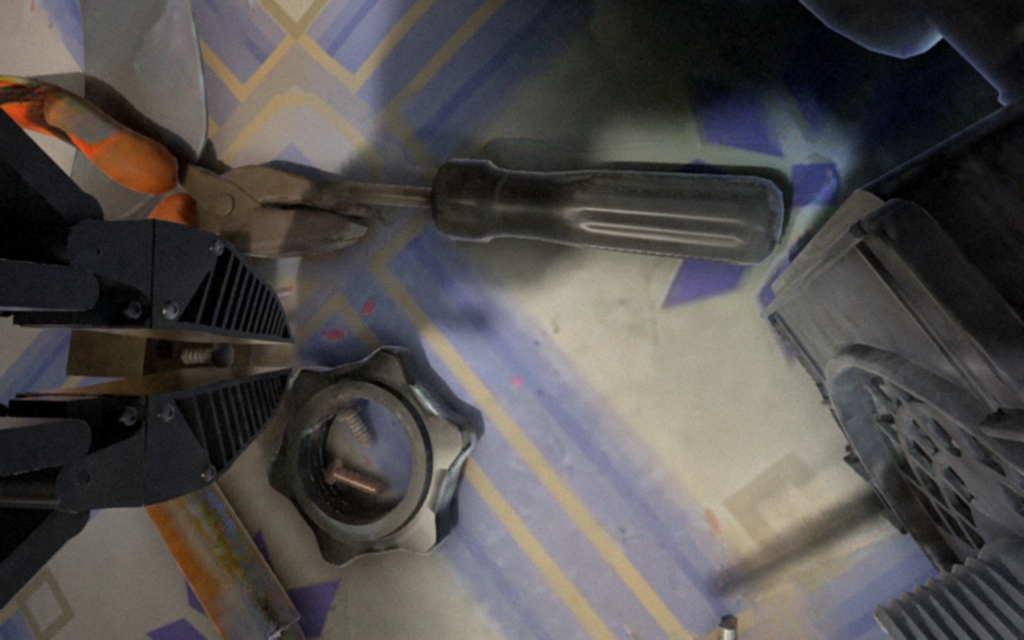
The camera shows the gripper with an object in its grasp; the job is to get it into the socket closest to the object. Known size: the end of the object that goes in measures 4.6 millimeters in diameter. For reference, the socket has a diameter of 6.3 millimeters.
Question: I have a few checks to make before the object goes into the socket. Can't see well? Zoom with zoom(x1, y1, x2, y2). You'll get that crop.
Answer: zoom(120, 300, 250, 430)
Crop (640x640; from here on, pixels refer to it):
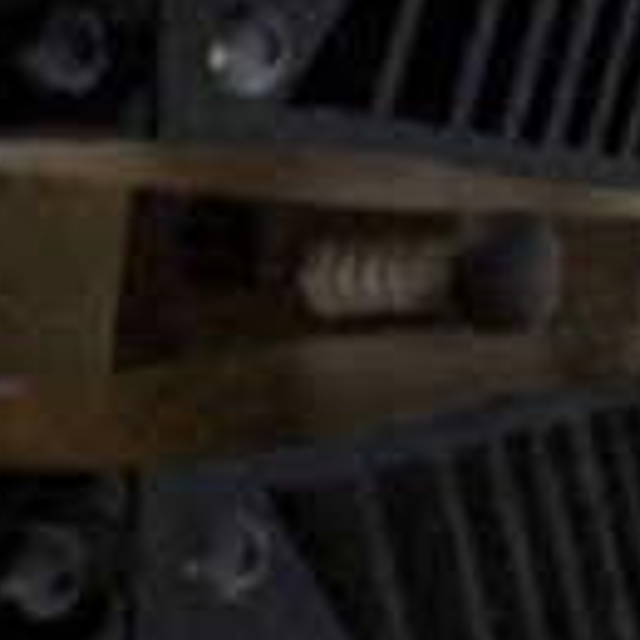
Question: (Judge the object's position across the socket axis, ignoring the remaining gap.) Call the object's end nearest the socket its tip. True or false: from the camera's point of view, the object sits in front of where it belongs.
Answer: False
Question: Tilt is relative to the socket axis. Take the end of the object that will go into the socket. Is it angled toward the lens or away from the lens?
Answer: Toward the lens
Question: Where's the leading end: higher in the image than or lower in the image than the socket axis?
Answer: Lower
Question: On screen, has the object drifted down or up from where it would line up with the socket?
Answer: Down
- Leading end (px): [301, 278]
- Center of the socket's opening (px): [222, 243]
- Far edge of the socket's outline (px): [266, 244]
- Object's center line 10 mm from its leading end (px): [445, 272]
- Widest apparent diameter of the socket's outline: 105 px
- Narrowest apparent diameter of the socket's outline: 88 px
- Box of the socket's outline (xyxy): [177, 191, 266, 295]
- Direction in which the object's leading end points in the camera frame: [-0.98, 0.05, 0.19]
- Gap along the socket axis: 1.0 mm
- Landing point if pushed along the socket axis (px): [288, 278]
